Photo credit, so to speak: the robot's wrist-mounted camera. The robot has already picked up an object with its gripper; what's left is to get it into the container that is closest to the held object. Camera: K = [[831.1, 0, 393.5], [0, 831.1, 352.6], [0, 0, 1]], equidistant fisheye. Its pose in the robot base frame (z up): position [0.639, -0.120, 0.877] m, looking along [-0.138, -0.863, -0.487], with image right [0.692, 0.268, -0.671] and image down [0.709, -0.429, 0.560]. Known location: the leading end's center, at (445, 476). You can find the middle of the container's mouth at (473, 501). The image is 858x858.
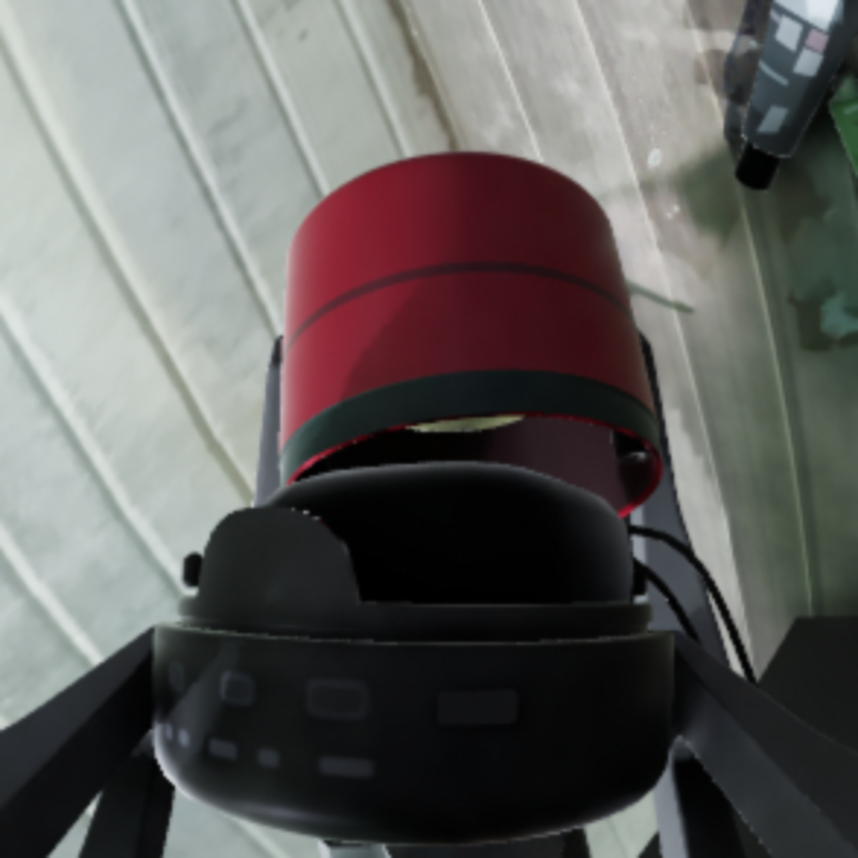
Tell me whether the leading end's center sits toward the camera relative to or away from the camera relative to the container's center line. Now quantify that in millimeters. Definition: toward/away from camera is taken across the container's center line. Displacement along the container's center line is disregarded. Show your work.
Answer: Leading end at (445, 476), container at (473, 501)
Gap along the axis ≈ 7.1 mm
Pushed straight in, it lands at (442, 429)
Its miss has a component of 73.6 px toward the camera
Scale that way ≈ 2.57 px/mm
Offset = 73.6 / 2.57 = 28.6 mm
=> 28.6 mm toward
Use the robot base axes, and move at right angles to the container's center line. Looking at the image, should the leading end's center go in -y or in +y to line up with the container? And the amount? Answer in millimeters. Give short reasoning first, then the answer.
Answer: Move right ≈ 3.9 mm, along [0.63, 0.36, -0.68]
Move away from the camera ≈ 28.7 mm, along [0.32, -0.93, -0.19]
y: 3.9 × 0.36 + 28.7 × -0.93 = -25.3 mm
=> 25.3 mm -y
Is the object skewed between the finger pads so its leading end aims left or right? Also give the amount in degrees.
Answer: 1° right
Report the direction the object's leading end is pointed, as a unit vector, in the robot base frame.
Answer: [-0.70, 0.15, -0.70]
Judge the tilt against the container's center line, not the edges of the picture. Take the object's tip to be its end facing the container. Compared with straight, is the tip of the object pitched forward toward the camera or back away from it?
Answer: The tip is pitched forward toward the camera.
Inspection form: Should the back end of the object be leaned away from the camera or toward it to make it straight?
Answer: The back end should be leaned 14° toward the camera.
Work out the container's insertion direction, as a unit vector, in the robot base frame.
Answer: [-0.70, -0.10, -0.70]
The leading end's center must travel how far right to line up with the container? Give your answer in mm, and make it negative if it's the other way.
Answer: 3.9
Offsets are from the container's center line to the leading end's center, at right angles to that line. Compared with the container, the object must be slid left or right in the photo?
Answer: Right
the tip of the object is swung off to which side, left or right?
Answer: right
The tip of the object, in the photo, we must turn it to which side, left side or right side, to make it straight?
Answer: left
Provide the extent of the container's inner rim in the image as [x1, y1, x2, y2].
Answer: [288, 416, 656, 558]
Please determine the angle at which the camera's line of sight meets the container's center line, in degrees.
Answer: 69
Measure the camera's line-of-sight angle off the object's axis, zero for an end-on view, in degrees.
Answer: 81
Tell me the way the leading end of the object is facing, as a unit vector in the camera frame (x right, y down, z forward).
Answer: [0.02, -0.95, 0.30]
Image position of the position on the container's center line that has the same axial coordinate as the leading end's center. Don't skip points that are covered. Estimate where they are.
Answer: (477, 540)
